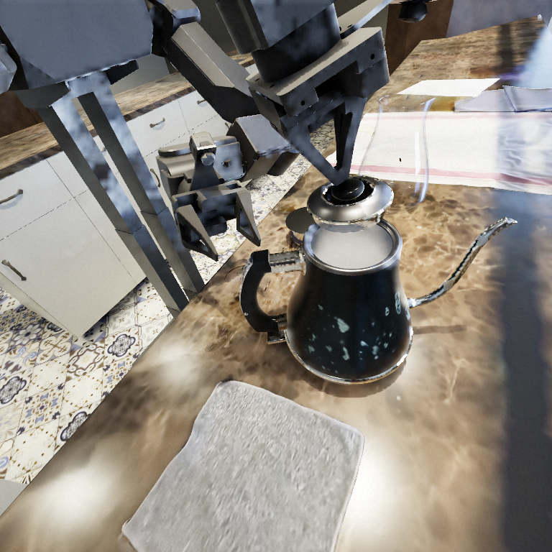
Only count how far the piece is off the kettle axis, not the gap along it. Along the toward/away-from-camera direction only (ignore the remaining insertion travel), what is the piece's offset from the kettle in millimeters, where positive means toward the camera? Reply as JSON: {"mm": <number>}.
{"mm": -26}

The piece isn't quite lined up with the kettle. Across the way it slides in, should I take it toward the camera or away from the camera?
toward

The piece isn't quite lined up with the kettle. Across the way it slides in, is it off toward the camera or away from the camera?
away

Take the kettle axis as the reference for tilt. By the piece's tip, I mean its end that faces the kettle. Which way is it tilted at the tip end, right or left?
right

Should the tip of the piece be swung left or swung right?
It should be swung left.

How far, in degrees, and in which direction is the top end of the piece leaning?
6° to the left

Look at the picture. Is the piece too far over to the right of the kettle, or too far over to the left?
left

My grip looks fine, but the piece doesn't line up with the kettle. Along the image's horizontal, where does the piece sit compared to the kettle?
To the left of it.

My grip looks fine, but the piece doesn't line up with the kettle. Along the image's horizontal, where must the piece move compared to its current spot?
To the right of it.
